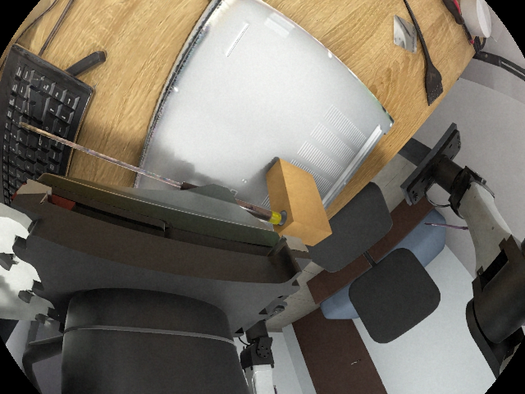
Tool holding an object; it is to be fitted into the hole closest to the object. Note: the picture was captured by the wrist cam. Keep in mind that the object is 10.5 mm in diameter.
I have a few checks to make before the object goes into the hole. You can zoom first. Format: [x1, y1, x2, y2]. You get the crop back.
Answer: [210, 170, 310, 270]
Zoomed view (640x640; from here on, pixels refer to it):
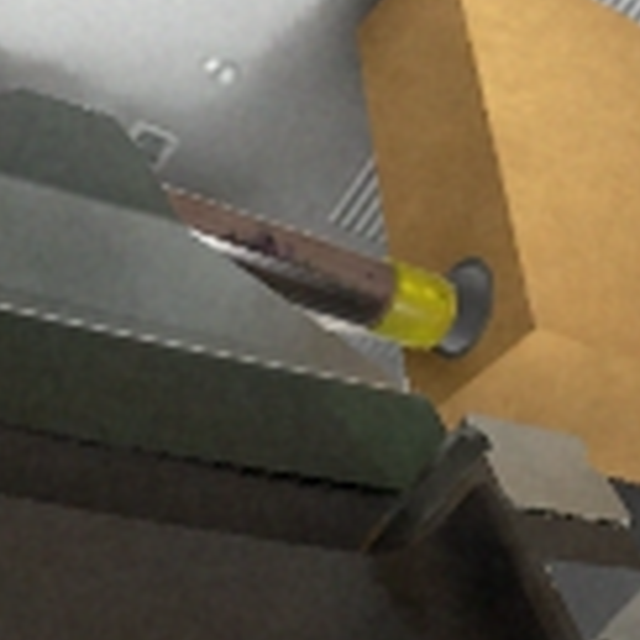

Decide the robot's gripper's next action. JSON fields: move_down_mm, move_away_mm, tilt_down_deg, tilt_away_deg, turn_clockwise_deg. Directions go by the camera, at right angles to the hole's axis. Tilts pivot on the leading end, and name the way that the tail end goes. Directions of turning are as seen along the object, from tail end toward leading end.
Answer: {"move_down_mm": -1.8, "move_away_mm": -3.2, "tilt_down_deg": 1, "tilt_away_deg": 1, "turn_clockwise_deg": 0}
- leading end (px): (439, 315)
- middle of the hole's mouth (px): (460, 308)
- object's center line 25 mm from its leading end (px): (284, 264)
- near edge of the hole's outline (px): (485, 316)
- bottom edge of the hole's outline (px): (447, 350)
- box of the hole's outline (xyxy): [434, 266, 488, 350]
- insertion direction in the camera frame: [0.84, 0.30, 0.46]
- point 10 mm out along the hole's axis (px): (400, 289)
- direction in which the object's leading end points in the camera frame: [0.82, 0.31, 0.47]
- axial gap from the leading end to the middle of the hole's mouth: 0.9 mm
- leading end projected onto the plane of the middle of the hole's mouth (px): (444, 317)
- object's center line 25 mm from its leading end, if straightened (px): (281, 266)
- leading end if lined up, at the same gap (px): (455, 307)
